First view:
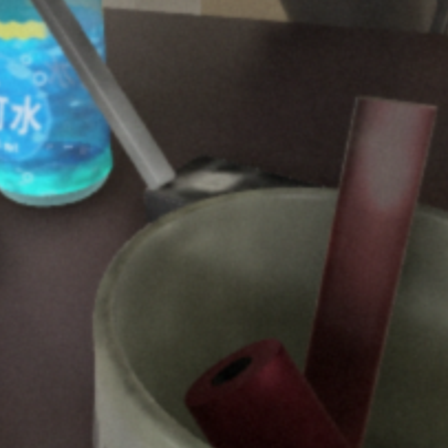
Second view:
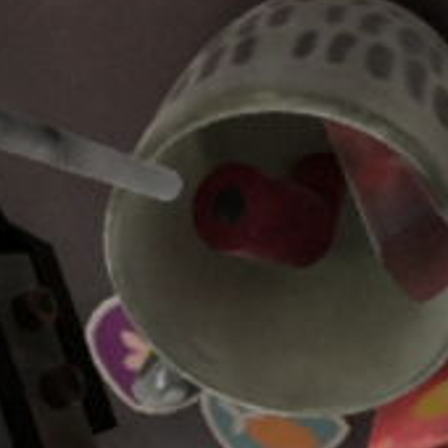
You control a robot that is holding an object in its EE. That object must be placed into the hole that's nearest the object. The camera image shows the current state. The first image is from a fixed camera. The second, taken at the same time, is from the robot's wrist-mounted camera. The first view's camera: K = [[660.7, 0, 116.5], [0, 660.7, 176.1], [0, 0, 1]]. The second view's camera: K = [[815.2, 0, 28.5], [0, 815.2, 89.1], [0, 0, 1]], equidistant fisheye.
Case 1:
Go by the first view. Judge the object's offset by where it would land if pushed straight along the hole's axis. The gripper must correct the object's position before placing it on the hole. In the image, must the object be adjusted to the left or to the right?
To the left
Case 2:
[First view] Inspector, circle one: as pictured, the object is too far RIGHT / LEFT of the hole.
Right
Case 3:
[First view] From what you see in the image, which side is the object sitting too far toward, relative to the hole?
The right
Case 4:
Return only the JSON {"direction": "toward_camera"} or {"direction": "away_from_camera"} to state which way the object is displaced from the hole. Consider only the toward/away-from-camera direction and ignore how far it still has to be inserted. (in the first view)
{"direction": "away_from_camera"}
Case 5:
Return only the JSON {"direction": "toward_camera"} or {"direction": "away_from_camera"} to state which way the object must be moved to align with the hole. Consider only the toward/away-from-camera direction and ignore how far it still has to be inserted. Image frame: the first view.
{"direction": "toward_camera"}
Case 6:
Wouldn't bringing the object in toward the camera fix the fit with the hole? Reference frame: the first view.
Yes
